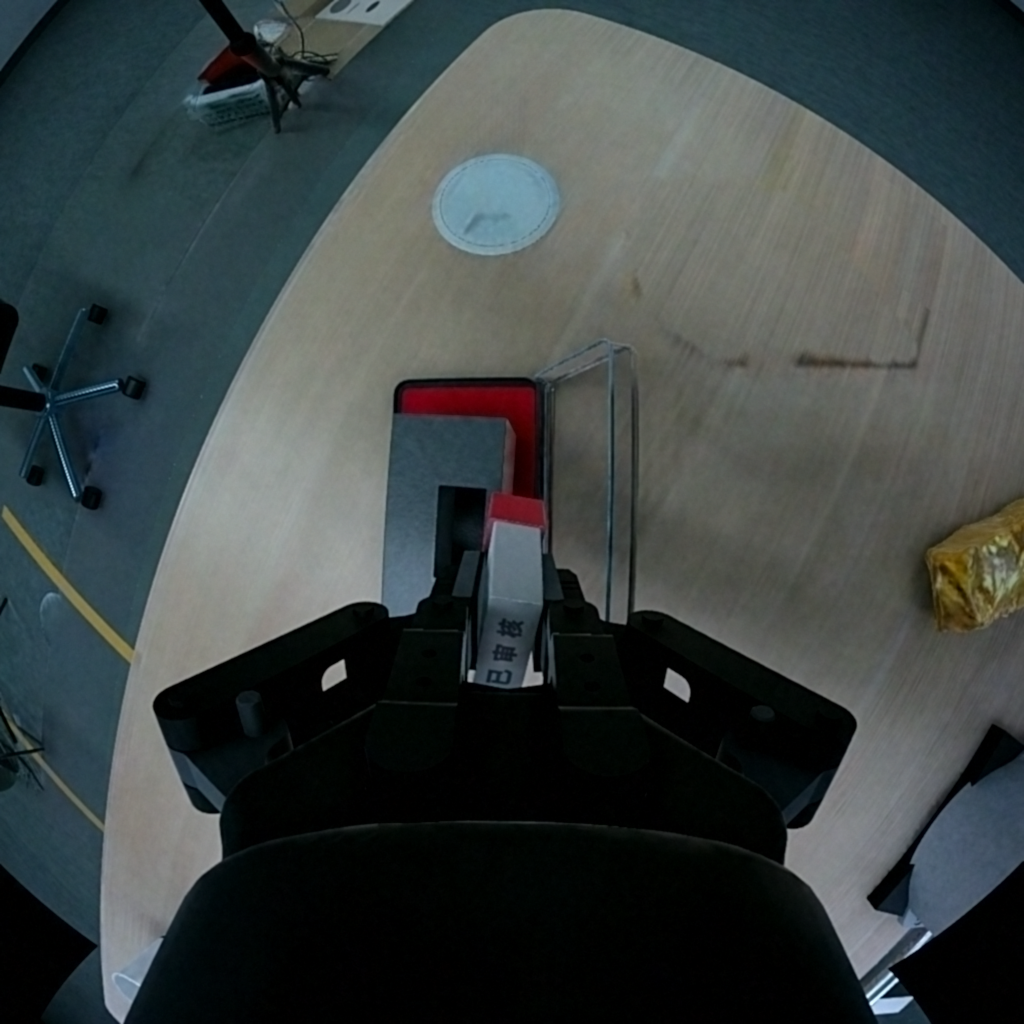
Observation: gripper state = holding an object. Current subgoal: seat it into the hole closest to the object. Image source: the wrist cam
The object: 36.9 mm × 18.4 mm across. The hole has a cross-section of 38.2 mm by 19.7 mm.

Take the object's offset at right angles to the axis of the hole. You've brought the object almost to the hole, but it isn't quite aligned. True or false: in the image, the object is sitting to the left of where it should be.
False
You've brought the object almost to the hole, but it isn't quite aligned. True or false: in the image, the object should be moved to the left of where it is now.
True
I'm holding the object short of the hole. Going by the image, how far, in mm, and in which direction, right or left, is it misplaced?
21.4 mm, right
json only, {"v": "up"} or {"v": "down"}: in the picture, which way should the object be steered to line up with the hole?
{"v": "up"}
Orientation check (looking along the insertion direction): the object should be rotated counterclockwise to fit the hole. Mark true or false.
True
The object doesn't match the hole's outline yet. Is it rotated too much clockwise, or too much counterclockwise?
It's rotated too much clockwise.
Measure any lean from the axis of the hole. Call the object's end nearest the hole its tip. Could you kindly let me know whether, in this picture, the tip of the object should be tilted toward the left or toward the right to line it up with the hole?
The tip should be tilted toward the right.
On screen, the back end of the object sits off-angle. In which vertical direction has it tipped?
Down
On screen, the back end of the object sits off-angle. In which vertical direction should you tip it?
Up
